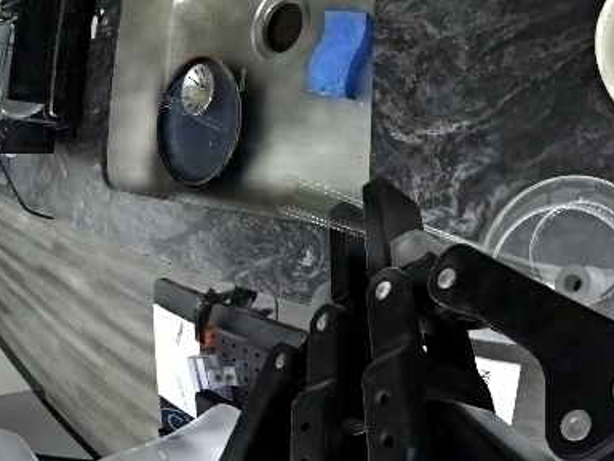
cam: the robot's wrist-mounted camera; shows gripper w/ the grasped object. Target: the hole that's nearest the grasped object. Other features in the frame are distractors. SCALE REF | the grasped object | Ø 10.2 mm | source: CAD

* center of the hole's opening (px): (572, 283)
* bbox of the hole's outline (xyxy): [563, 273, 581, 292]
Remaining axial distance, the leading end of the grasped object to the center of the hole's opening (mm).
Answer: Can't tell exactly from this far: probably 1 to 34 mm. A closer look would settle it.
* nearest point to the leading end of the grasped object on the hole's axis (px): (564, 279)
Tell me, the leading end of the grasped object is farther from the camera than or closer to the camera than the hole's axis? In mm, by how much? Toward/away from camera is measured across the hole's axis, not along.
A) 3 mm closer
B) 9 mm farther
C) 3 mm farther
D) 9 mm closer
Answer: B
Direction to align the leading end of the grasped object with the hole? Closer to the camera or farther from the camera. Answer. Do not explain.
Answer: closer
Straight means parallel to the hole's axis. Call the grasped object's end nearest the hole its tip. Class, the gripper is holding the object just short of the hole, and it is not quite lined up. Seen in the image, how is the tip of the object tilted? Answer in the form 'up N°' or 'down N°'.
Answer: up 3°
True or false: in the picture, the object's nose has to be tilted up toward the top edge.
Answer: False
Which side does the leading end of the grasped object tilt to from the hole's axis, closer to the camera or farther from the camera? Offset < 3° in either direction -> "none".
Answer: none
